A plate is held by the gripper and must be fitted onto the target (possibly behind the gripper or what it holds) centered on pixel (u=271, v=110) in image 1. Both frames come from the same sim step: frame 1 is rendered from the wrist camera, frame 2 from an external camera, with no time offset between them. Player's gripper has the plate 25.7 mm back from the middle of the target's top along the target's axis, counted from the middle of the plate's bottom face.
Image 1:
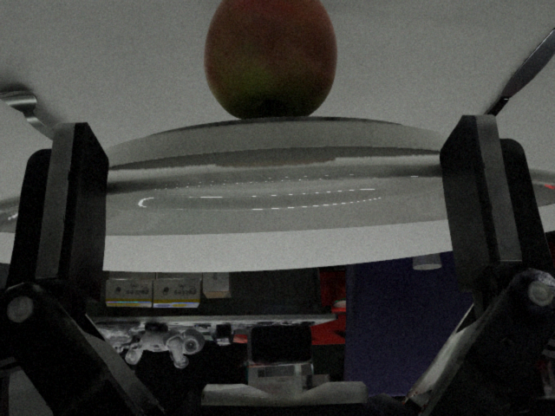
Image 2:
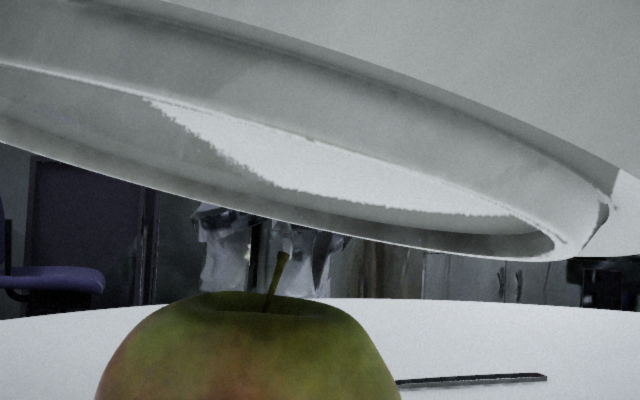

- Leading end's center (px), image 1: (273, 153)
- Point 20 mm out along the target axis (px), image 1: (273, 148)
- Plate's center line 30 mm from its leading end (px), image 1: (276, 216)
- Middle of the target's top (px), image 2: (258, 306)
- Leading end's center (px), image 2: (232, 187)
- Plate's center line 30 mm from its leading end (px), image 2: (265, 56)
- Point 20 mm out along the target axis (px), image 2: (263, 215)
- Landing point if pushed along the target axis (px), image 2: (224, 306)
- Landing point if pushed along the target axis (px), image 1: (271, 104)

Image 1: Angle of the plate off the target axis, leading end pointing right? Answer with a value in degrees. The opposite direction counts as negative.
0

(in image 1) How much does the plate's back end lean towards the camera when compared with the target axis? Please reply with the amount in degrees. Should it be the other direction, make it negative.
-11

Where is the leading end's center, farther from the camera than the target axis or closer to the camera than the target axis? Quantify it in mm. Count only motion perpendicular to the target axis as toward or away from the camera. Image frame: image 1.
Closer, 7.4 mm
